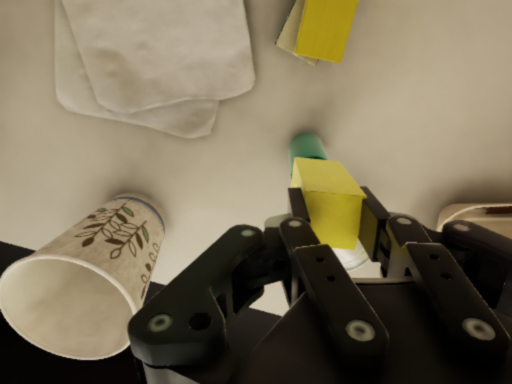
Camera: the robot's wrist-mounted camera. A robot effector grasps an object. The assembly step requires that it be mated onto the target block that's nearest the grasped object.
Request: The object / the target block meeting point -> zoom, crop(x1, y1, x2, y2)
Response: crop(240, 120, 370, 250)
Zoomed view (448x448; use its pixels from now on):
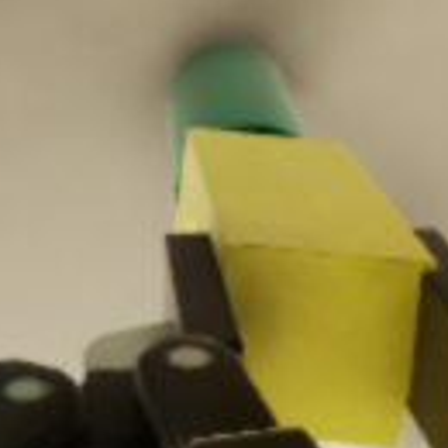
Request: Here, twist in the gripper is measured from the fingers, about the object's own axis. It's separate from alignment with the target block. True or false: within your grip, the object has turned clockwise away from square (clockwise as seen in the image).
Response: True
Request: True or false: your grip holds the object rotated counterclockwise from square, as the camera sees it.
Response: False
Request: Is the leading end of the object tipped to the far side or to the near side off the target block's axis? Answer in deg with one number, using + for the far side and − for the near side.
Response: +3.9
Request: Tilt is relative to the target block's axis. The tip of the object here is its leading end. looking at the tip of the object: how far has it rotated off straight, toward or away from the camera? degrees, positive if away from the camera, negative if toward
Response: +3.9°
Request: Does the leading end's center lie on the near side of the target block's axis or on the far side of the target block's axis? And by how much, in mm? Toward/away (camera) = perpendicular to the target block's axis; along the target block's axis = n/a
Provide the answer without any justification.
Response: 2 mm to the far side
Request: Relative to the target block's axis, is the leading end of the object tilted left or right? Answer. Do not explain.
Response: left
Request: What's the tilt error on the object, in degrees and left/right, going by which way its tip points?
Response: 2.6° left
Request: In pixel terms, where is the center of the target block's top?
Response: [250, 195]
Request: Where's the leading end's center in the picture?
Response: [253, 208]
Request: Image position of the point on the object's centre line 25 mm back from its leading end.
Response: [274, 256]
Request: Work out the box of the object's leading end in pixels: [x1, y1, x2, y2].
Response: [167, 126, 344, 286]
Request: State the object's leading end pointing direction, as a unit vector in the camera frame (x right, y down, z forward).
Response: [0.03, -0.36, 0.93]
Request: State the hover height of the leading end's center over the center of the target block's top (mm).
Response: 3
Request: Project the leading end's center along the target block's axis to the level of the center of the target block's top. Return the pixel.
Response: [252, 202]
